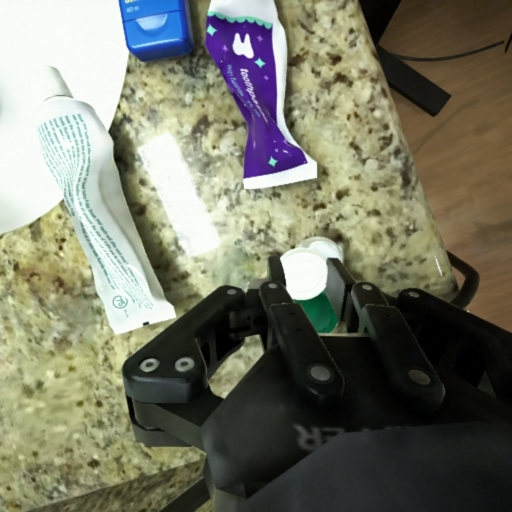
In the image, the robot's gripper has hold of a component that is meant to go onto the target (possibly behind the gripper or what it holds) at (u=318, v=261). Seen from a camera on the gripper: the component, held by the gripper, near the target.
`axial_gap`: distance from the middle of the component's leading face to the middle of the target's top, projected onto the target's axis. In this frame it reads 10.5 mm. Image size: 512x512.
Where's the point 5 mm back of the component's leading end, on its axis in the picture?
(302, 275)
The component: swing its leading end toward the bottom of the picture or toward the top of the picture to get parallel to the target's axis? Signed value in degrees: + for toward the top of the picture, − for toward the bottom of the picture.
-11
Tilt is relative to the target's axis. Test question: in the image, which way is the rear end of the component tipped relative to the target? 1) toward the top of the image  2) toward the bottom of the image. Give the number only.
2
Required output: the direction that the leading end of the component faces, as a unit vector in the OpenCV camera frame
[0.00, -0.36, 0.93]
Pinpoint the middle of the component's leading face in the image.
(301, 271)
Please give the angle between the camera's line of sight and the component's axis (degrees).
26°
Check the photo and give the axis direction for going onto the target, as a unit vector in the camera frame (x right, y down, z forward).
[0.10, -0.17, 0.98]
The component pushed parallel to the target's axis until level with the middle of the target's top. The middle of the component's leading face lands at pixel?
(300, 268)
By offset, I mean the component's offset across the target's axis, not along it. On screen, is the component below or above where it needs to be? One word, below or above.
below
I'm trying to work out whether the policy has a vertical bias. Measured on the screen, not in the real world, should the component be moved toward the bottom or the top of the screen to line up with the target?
Top
